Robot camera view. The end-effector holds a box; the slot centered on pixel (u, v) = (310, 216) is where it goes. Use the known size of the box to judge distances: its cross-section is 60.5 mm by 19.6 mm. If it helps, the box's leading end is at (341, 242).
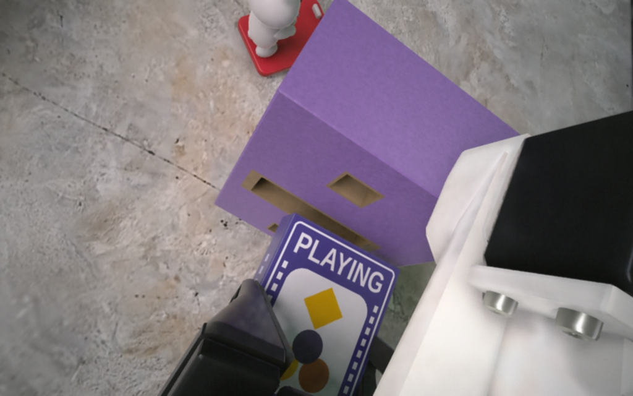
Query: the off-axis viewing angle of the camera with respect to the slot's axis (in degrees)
68°
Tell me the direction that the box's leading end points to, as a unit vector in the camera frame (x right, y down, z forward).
[0.40, -0.87, 0.30]
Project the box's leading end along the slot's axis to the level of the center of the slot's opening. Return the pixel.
(346, 231)
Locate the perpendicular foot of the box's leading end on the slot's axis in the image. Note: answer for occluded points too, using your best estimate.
(305, 226)
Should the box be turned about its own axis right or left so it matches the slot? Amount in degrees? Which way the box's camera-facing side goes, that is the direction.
left, 1°
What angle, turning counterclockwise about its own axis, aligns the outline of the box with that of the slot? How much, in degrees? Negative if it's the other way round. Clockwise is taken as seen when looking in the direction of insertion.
1
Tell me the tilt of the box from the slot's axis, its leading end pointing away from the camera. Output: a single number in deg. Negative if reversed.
-7
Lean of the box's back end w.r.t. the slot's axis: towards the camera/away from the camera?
away
